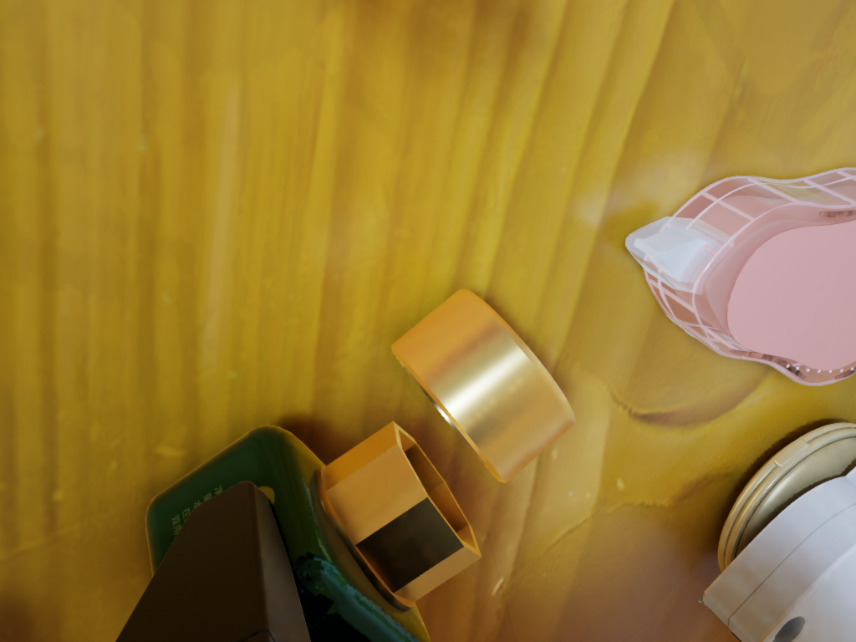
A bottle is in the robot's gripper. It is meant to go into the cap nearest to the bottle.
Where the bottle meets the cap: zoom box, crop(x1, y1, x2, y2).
crop(210, 172, 680, 642)
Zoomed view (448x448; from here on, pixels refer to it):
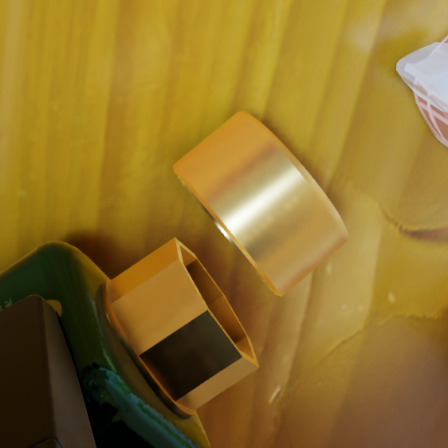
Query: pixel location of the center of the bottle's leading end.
[218, 300]
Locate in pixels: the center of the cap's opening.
[224, 232]
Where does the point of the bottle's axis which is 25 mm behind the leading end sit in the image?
[95, 384]
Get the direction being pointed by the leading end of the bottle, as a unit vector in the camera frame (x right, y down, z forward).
[0.82, -0.57, -0.02]
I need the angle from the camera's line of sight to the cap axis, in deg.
88.8 deg
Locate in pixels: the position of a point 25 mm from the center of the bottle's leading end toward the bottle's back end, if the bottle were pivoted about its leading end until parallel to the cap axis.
[101, 398]
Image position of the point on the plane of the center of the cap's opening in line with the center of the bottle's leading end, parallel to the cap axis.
[255, 268]
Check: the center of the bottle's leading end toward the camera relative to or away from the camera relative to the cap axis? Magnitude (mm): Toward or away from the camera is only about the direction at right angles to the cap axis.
Can't tell exactly from this view: somewhere between 28.0 mm toward and 6.0 mm toward. A closer look or another angle would help.
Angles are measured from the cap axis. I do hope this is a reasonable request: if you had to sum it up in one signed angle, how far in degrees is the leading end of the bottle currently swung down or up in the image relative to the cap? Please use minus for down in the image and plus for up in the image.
-5.4°
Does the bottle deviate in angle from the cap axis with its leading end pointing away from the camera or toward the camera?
Toward
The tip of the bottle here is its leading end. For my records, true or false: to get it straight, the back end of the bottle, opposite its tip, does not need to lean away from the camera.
True
